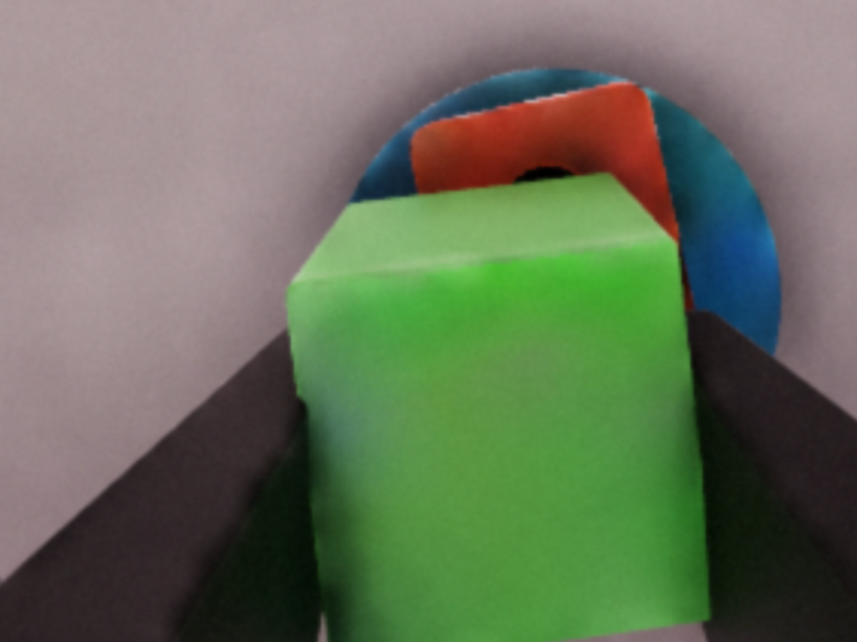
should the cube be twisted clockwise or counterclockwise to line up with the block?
counterclockwise

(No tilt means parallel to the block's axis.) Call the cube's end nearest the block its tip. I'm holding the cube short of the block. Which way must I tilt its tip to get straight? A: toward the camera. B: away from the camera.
B

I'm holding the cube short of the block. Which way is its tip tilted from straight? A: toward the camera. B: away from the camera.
A

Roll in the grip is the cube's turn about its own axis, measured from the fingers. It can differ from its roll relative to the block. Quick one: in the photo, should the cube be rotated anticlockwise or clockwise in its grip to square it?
It should be rotated clockwise in its grip.

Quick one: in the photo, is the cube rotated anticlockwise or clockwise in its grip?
It's rotated anticlockwise in its grip.

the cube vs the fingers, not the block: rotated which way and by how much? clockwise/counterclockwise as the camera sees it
counterclockwise, 5°

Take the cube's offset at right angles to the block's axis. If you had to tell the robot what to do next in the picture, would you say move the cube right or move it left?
I'd say move it right.

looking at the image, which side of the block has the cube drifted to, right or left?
left
